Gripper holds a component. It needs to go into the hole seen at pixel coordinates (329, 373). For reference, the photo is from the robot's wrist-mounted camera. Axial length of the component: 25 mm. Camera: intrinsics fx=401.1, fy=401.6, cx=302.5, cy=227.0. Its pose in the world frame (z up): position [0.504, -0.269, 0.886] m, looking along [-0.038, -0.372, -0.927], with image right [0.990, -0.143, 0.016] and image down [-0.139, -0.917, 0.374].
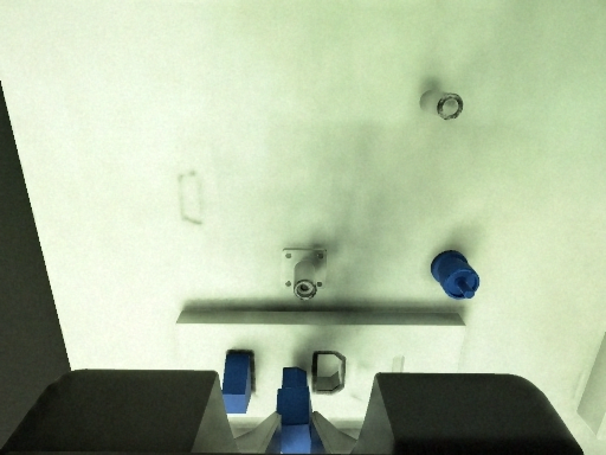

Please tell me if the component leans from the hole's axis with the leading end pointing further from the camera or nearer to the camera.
nearer

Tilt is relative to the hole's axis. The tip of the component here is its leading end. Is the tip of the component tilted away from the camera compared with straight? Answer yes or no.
no

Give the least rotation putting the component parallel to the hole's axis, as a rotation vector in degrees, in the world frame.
[-9, 3, 0]

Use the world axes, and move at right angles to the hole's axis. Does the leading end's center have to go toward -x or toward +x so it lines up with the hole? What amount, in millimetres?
+x, 13.4 mm

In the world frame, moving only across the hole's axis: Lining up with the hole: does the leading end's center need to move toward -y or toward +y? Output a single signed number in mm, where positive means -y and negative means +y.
2.1

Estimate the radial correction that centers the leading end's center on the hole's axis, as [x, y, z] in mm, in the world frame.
[13.4, -2.1, 0.0]

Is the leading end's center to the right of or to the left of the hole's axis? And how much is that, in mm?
left, 13.5 mm

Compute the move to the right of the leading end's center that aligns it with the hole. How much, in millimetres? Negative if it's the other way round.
13.5

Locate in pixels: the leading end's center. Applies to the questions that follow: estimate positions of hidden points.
[296, 381]

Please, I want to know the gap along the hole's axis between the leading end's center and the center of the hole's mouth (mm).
4.8 mm

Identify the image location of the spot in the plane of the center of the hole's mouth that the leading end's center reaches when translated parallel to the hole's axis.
[296, 373]

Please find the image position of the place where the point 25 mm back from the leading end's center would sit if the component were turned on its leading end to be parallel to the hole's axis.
[296, 433]
